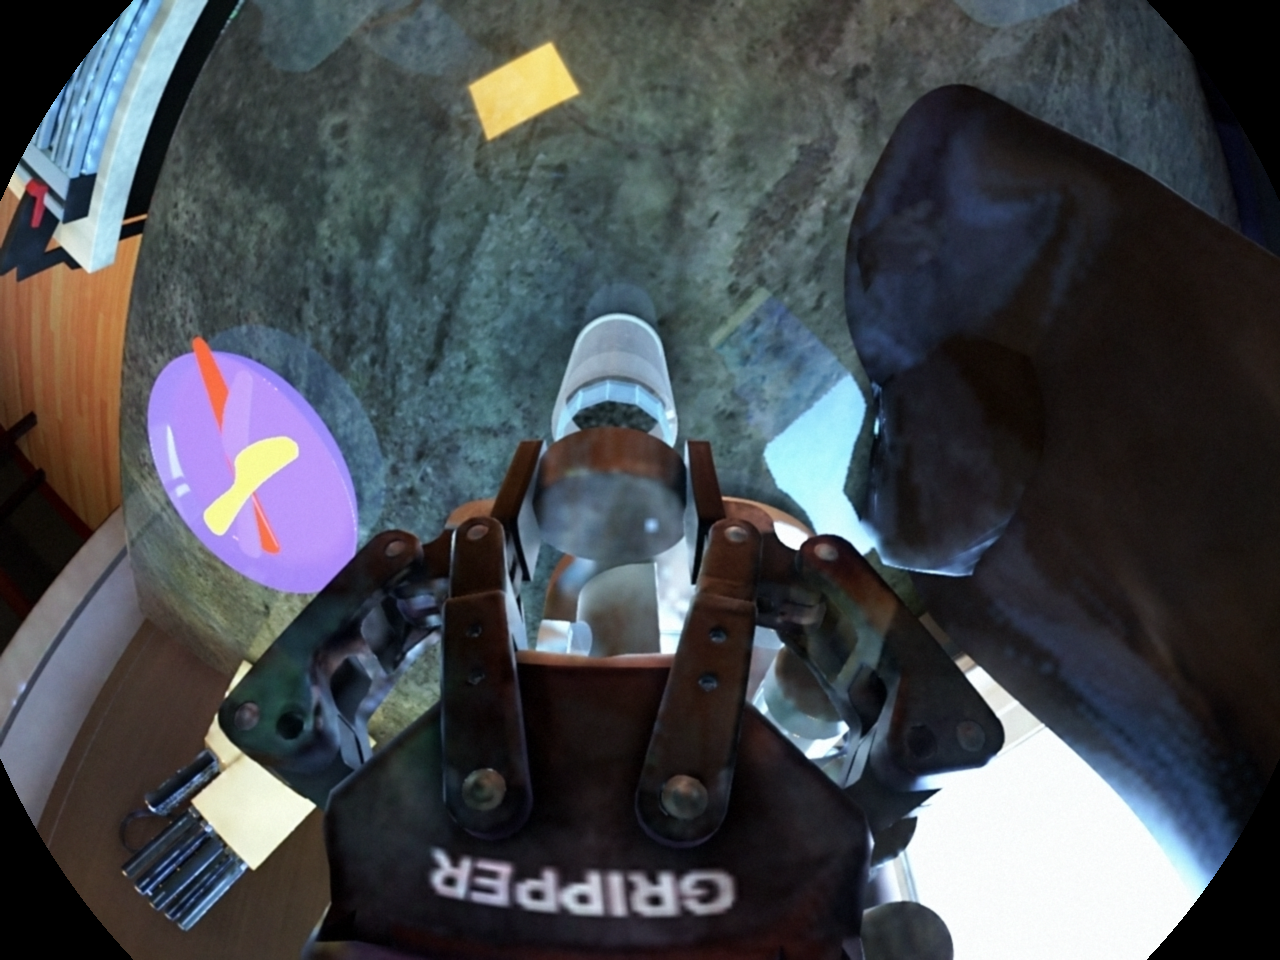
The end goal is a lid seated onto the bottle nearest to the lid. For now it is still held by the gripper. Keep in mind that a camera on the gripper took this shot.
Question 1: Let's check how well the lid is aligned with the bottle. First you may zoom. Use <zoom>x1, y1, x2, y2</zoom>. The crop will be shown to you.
<zoom>540, 350, 780, 590</zoom>
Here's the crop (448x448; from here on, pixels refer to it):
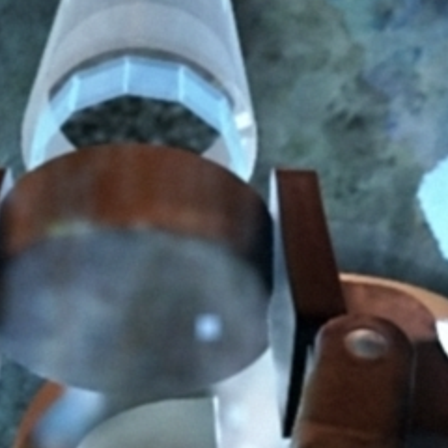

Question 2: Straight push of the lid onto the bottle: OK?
No. Swing the lid's tail end 17 degrees to the near side, pivoting on its leading end. Then slide it straight on.

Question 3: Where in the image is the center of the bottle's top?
(136, 187)

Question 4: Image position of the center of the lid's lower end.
(135, 240)

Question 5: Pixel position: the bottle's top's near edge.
(141, 86)

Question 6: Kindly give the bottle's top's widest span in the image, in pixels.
219 px

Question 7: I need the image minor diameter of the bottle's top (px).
189 px

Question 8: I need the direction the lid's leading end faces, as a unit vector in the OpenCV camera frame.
[0.00, -0.78, 0.63]

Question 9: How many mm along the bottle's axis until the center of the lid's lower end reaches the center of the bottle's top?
15.3 mm

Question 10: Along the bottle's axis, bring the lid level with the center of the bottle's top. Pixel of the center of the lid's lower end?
(137, 189)

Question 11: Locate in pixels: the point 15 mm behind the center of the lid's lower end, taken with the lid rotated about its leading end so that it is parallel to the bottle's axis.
(132, 301)

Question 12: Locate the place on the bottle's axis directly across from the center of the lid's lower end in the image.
(134, 238)
